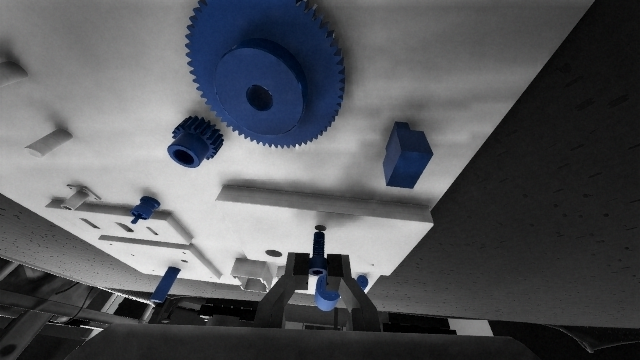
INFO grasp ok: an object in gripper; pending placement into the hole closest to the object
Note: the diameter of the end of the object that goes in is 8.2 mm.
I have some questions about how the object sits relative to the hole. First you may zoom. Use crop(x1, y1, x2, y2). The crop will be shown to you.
crop(270, 200, 370, 300)
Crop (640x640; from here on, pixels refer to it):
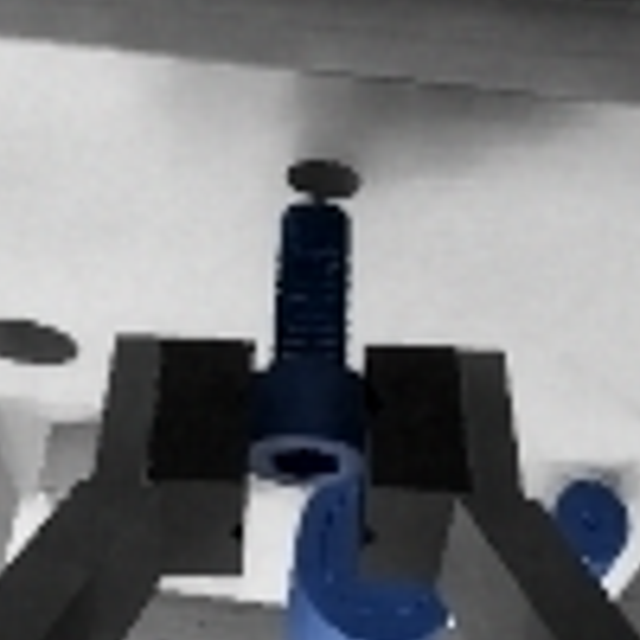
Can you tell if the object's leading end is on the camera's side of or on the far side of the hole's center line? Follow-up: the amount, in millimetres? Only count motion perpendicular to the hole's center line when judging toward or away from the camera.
Far side, 2 mm
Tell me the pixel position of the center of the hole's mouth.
x=324, y=181
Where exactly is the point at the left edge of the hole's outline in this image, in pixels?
x=285, y=176
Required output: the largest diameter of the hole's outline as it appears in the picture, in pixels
75 px
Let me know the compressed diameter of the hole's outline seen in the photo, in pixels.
38 px
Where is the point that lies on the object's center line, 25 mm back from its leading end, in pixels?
x=306, y=430
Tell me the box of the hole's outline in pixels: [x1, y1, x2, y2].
[286, 160, 361, 200]
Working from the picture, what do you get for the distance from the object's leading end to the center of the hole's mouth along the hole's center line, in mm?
4 mm
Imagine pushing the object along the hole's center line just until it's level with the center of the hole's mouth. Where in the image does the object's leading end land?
x=319, y=187
